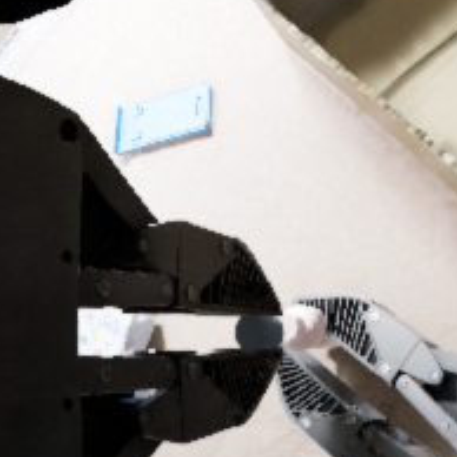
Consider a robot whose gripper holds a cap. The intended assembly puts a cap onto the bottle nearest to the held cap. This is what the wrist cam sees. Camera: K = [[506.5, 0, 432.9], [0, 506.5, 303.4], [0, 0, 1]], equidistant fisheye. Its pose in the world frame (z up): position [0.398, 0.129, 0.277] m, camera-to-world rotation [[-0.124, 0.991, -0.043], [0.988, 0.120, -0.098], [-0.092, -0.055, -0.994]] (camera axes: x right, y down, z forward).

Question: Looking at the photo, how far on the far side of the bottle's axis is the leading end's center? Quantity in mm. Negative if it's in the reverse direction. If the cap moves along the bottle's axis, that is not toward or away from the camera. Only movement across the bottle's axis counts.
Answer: 3
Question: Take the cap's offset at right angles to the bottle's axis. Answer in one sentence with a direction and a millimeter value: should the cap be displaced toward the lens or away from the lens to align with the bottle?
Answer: It should be displaced 3 mm toward the lens.
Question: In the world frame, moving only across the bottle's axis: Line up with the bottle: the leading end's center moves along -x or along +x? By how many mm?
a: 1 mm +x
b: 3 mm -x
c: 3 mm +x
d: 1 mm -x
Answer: b
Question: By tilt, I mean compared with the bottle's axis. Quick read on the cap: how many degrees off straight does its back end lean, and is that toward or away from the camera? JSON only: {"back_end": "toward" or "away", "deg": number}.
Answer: {"back_end": "away", "deg": 14}
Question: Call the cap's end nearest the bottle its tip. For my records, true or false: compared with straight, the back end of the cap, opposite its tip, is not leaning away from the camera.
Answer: False
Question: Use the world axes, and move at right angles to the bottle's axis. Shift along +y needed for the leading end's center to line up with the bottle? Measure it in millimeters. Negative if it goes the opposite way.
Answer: 3
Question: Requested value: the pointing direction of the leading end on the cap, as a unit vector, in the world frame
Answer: [-0.03, 0.24, -0.97]
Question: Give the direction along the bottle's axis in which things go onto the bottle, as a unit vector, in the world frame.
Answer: [0.00, 0.00, -1.00]
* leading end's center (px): [270, 332]
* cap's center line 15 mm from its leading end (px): [247, 332]
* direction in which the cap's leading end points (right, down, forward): [0.33, 0.05, 0.94]
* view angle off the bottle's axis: 22°
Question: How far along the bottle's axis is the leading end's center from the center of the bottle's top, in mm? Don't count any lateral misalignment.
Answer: Hard to tell at this size: roughly 0 to 21 mm. A closer look would help.
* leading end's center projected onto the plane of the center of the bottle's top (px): [278, 332]
